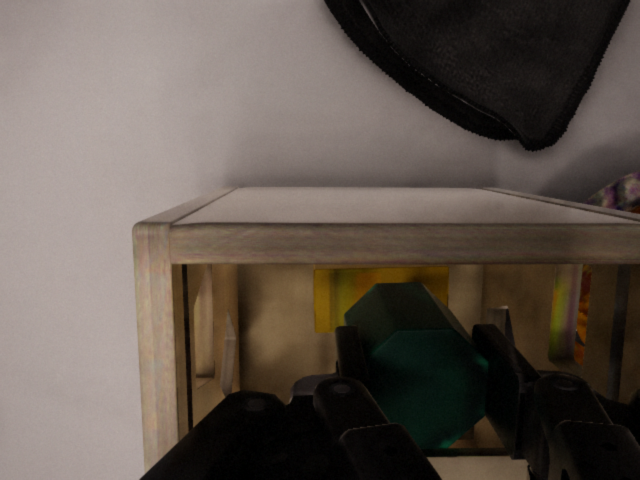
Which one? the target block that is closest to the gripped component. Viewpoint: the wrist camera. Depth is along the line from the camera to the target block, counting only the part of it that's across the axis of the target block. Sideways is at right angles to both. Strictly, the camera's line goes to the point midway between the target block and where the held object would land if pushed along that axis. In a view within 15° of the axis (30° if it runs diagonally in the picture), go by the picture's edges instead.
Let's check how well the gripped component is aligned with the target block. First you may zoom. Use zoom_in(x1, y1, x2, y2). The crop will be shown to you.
zoom_in(250, 140, 550, 440)
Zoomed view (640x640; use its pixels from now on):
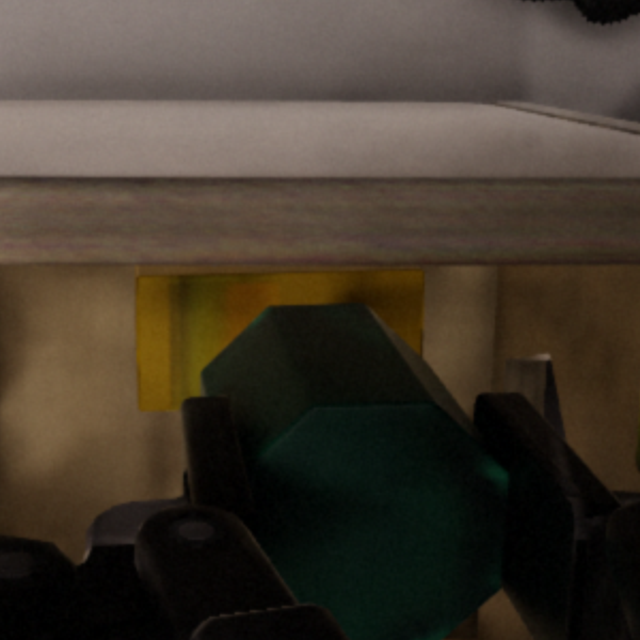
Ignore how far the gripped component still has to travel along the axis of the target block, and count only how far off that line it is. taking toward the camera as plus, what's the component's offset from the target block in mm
+2.1 mm
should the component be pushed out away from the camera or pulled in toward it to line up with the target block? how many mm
pushed out away from the camera, 2.1 mm
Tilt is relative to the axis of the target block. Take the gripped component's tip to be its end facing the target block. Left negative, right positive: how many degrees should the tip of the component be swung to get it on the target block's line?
-2°
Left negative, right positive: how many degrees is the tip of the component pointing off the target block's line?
2°
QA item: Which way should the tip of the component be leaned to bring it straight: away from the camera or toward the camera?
The tip should be leaned 4° away from the camera.
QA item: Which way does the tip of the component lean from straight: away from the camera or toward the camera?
The tip leans 4° toward the camera.
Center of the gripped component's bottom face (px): (313, 410)
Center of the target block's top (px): (281, 341)
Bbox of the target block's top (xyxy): [135, 268, 426, 413]
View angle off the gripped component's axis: 25°
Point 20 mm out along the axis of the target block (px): (296, 370)
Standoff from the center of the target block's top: 47.5 mm
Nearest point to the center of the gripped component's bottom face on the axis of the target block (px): (322, 419)
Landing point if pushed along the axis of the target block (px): (273, 334)
